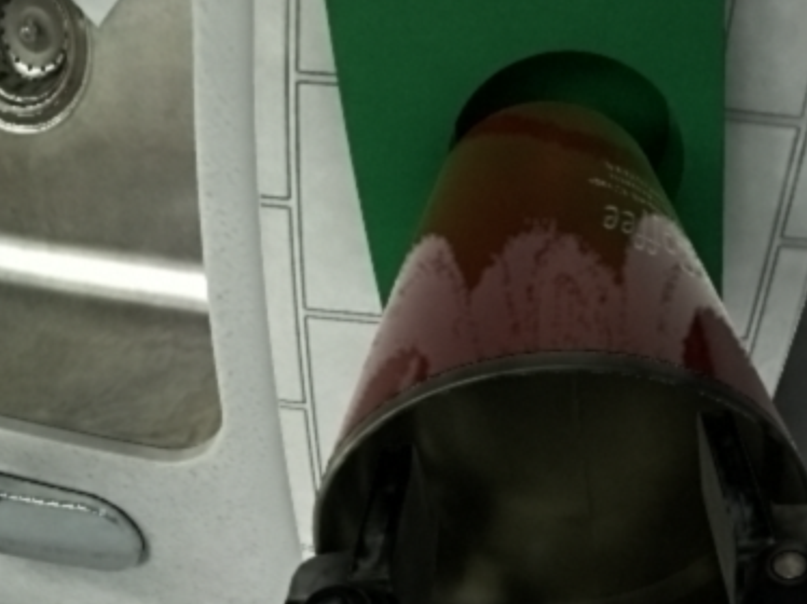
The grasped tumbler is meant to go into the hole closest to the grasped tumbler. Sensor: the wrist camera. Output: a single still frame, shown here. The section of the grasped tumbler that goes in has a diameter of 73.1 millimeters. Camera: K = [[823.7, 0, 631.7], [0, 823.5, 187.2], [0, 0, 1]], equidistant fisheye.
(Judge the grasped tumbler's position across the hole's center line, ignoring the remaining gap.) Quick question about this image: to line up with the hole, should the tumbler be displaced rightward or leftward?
It should be displaced rightward.
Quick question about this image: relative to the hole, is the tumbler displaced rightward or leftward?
It's displaced leftward.
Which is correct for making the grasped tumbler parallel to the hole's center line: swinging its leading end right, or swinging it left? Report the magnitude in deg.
0°
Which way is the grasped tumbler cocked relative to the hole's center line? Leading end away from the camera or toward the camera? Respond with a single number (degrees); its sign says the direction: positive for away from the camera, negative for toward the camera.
1
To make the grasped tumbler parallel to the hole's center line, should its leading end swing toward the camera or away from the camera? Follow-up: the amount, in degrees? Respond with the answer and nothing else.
toward, 1°
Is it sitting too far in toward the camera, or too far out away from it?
Too far out away from it
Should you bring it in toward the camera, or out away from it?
In toward the camera
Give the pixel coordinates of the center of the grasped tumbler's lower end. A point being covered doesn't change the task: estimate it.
(546, 204)
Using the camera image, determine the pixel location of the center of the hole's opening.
(566, 165)
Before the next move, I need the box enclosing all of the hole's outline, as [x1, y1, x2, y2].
[448, 51, 683, 266]
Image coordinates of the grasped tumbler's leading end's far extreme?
(555, 297)
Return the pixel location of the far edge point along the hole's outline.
(574, 267)
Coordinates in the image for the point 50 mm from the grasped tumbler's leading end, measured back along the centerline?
(550, 287)
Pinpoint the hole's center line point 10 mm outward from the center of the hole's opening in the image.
(568, 178)
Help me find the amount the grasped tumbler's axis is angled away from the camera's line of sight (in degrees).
26°
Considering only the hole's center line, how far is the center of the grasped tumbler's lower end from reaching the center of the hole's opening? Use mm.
3.5 mm
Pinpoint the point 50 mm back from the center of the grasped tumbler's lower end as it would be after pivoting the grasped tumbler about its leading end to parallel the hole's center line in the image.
(551, 290)
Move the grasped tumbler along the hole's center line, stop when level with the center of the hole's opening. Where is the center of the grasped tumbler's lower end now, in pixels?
(546, 199)
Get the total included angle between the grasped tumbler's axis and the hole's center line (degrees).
1°
